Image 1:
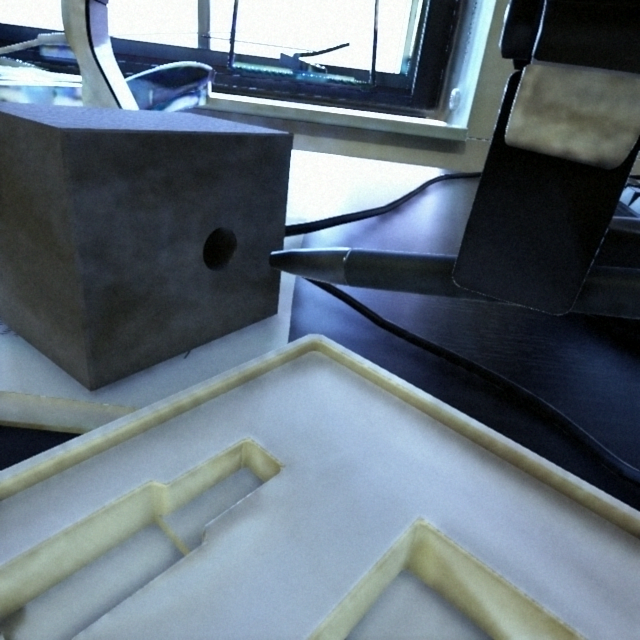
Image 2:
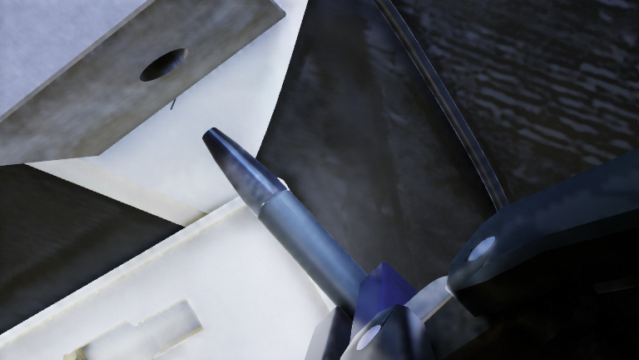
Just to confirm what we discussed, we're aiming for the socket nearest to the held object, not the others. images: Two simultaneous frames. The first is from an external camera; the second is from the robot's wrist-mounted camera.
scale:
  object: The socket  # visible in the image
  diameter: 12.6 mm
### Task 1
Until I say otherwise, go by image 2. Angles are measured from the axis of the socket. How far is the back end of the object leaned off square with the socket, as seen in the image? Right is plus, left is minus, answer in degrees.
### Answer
8°

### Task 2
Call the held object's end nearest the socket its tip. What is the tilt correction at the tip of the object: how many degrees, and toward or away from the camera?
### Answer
12° toward the camera

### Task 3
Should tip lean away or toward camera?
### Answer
toward

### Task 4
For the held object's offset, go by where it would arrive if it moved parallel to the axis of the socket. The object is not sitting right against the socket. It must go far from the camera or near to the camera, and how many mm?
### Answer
Far from the camera, by 2.6 mm.
